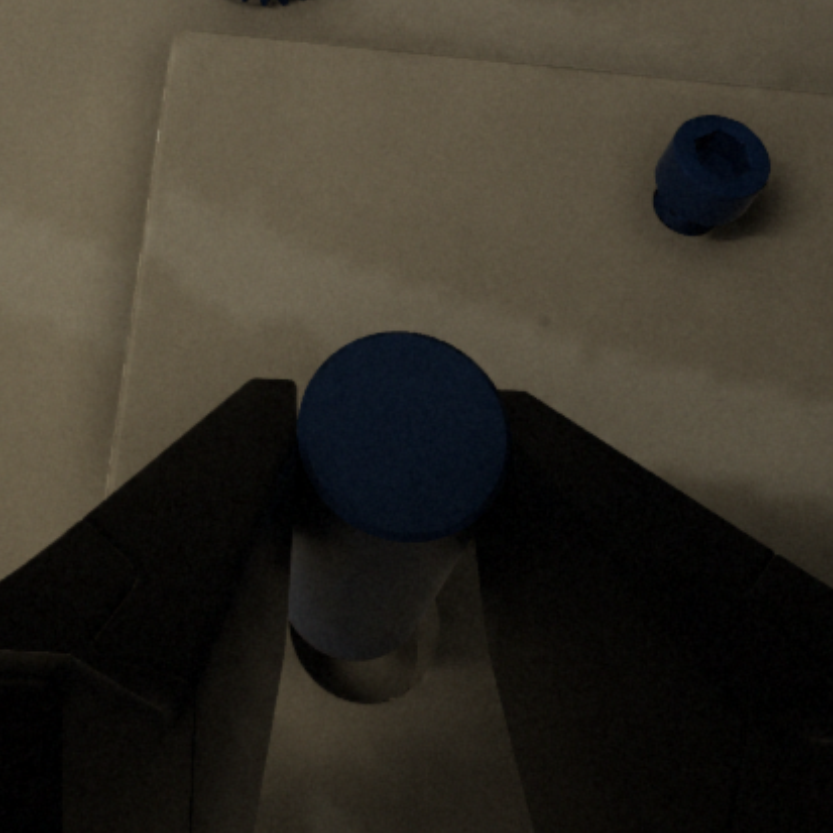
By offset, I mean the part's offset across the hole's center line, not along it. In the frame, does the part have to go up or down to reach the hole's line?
It has to go down in the frame.

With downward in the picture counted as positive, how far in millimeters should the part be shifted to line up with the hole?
+2 mm

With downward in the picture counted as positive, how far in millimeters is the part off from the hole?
-2 mm

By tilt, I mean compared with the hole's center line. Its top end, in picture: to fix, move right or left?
right

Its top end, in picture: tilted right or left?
left

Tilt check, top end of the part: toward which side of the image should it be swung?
Right

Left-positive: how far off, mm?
2 mm
